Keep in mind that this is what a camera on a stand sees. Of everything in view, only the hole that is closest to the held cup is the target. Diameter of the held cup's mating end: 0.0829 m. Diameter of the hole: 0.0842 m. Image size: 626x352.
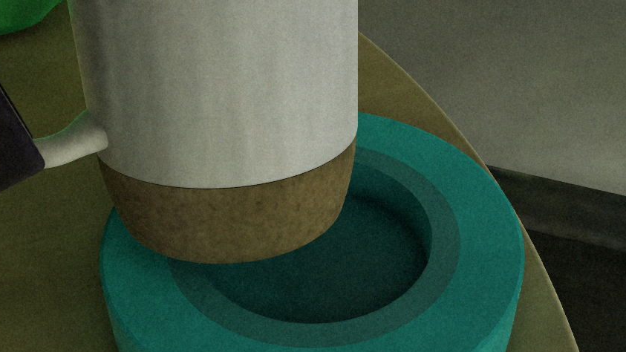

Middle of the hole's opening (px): [314, 232]
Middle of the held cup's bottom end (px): [234, 208]
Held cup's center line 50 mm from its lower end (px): [222, 72]
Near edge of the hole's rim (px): [323, 323]
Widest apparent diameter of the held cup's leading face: 216 px
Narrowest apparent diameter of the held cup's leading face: 104 px
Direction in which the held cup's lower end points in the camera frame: [0.01, 0.87, 0.49]
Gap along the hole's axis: 10 mm
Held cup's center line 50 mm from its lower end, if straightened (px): [223, 90]
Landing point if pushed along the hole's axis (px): [236, 228]
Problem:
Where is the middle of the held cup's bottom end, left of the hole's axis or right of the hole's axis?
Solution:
Left
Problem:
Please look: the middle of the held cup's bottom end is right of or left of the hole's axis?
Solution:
Left
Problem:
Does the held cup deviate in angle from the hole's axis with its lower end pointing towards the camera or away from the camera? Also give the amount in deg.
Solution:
Towards, 14°
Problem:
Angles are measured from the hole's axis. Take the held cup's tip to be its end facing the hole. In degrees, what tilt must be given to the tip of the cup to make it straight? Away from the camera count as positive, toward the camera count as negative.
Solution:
+14°
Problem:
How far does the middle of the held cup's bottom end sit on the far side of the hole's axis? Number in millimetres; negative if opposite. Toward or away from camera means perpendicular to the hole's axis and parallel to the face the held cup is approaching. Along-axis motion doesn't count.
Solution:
4
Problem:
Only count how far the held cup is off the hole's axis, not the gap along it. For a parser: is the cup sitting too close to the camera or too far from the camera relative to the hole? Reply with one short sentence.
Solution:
It is too far from the camera.
